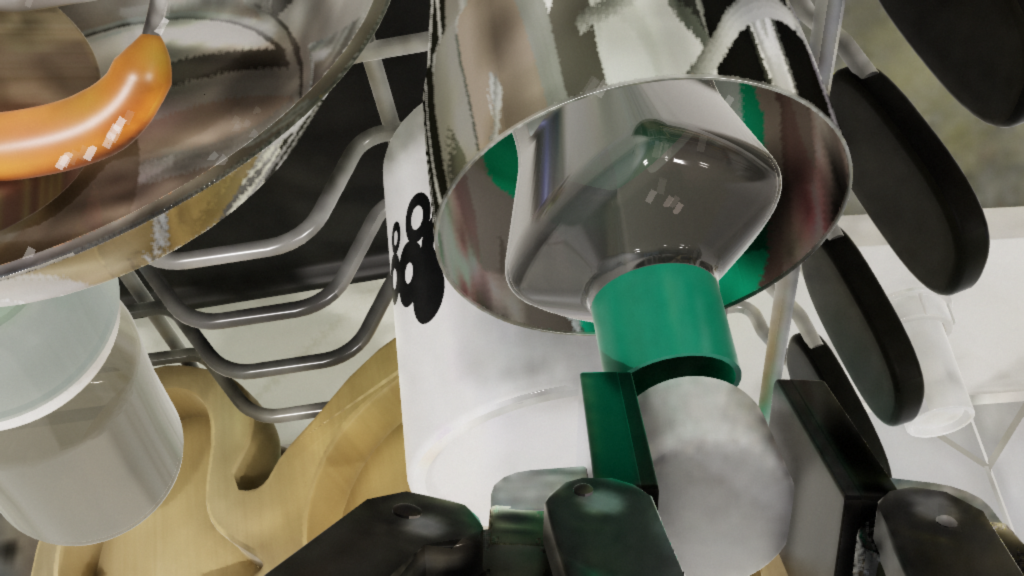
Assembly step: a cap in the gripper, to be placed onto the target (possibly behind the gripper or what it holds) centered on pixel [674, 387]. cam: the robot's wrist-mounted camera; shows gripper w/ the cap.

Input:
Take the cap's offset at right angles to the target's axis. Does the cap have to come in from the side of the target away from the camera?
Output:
Yes
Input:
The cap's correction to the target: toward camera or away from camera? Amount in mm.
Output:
Toward camera, 1.6 mm.
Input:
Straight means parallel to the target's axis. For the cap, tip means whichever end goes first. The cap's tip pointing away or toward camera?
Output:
away
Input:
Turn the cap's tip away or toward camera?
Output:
toward
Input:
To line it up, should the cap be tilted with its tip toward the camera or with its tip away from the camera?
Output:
Tilt it 35° with its tip toward the camera.
